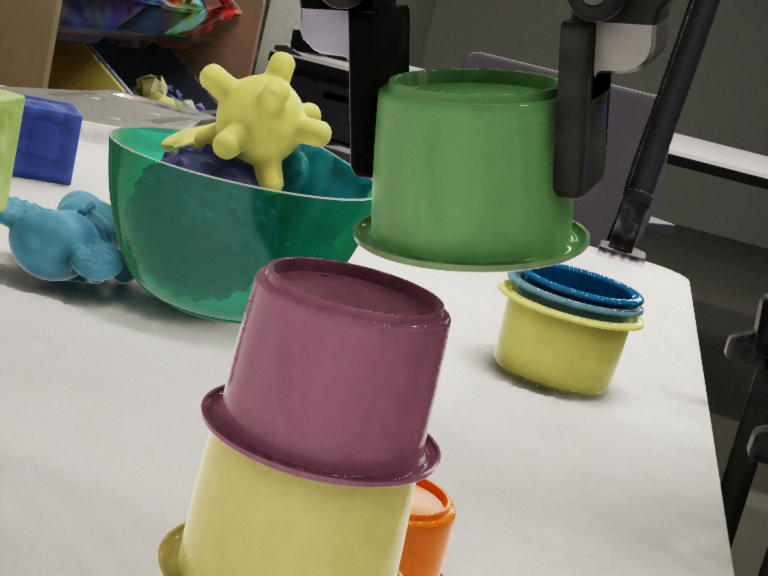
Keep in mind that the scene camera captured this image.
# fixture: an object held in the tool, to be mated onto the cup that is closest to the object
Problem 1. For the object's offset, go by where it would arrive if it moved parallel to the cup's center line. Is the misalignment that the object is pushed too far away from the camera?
Yes

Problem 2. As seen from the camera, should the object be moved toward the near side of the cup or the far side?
near

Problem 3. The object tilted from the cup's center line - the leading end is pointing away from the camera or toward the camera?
Away

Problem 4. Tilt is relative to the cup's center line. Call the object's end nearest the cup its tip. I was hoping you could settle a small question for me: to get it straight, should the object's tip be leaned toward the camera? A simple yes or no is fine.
Yes

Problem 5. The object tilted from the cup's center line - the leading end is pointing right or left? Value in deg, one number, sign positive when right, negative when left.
12

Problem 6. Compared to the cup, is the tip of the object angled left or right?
Right.

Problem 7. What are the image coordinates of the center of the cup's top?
(356, 284)

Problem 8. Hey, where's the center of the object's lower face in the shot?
(470, 239)

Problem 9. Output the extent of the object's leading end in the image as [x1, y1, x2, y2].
[353, 209, 588, 275]

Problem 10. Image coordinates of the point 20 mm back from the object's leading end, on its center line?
(473, 154)

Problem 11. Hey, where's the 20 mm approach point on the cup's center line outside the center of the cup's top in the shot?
(376, 202)

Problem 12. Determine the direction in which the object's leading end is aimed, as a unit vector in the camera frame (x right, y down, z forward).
[-0.01, 0.95, 0.32]

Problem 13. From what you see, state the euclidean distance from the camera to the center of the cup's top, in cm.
27.6 cm

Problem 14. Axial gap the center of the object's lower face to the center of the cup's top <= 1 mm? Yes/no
No

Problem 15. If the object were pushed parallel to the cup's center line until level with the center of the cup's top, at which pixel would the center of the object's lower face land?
(453, 306)

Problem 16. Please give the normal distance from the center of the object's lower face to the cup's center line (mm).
23 mm
